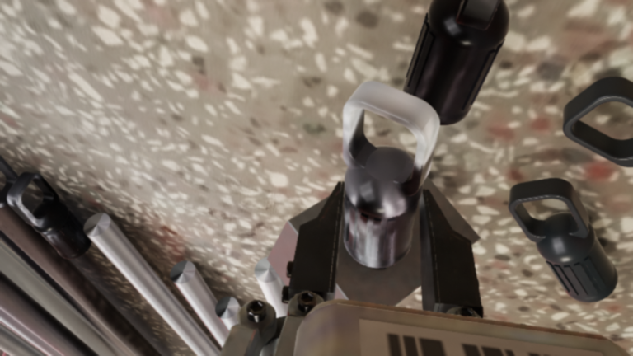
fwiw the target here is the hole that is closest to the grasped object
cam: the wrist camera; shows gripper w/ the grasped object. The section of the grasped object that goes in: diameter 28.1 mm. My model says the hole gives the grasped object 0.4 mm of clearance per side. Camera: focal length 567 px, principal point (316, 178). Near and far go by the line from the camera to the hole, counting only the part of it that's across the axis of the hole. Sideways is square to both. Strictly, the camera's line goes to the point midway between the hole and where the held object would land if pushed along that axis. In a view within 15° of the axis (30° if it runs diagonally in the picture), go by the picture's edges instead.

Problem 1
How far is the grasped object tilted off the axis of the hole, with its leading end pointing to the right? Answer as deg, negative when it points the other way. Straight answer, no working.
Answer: +16

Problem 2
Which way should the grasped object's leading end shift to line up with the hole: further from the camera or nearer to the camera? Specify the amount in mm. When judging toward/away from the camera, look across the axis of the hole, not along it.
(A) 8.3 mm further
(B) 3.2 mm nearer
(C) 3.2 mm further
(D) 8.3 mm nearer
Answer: A

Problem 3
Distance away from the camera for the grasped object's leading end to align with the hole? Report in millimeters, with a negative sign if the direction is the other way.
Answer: +8.3
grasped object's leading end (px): (377, 238)
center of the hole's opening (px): (375, 237)
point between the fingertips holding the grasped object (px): (382, 190)
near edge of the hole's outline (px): (356, 259)
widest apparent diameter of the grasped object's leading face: 68 px
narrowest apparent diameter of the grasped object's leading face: 59 px
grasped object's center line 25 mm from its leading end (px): (381, 205)
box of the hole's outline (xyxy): [344, 208, 405, 269]
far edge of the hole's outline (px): (393, 217)
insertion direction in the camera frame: [-0.27, 0.50, 0.82]
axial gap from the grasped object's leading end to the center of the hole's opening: 13.6 mm
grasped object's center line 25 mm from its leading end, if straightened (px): (401, 210)
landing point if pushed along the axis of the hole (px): (365, 251)
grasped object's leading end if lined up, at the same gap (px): (386, 224)
